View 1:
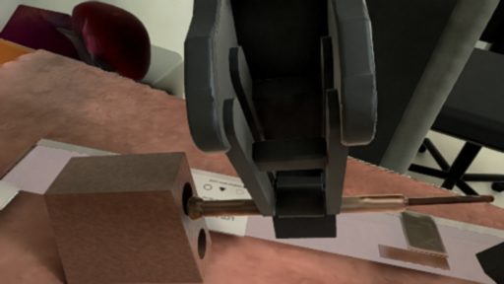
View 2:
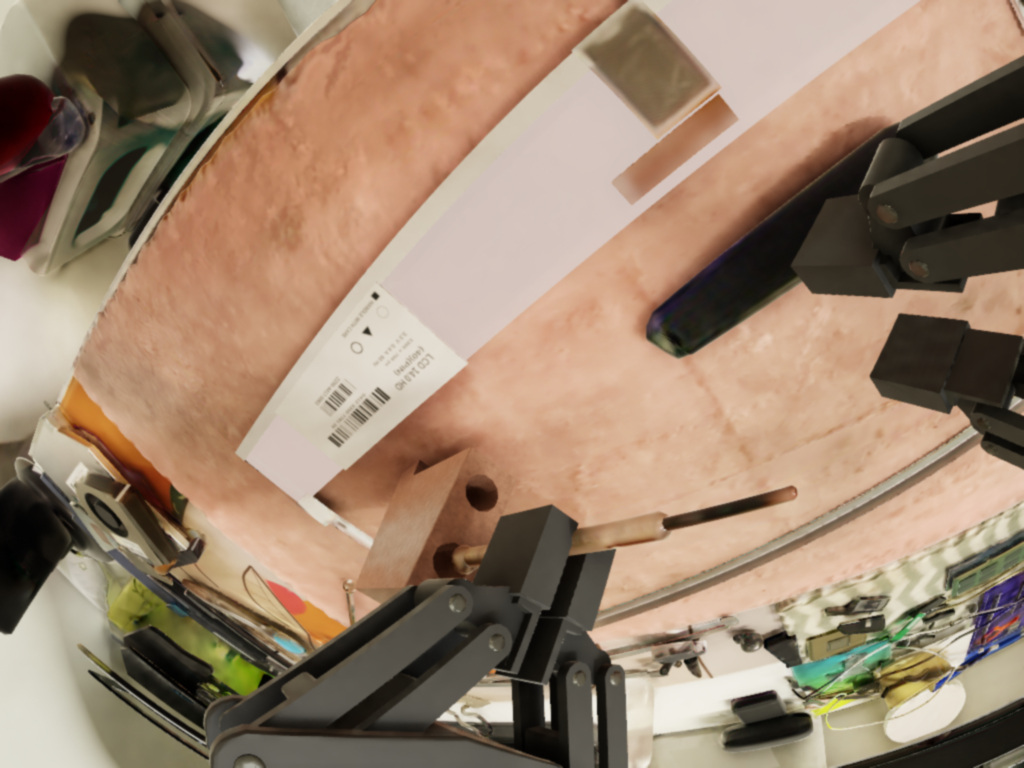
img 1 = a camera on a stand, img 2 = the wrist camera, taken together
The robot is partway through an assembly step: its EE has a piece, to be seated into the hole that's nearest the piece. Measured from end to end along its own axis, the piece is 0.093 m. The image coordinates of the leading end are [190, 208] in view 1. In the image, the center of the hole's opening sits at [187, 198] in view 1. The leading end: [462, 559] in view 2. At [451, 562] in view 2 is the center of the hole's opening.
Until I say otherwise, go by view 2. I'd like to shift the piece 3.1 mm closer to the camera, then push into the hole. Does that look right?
Yes. It's already straight, so go ahead.
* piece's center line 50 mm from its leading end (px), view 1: [343, 203]
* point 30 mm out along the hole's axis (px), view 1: [276, 196]
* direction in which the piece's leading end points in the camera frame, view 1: [-0.99, 0.06, 0.16]
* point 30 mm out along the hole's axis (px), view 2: [516, 552]
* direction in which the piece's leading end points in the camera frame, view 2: [-0.58, 0.35, 0.73]
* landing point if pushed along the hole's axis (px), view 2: [461, 560]
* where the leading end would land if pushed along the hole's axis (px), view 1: [187, 208]
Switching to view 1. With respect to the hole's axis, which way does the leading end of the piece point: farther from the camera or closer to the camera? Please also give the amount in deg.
farther, 1 deg
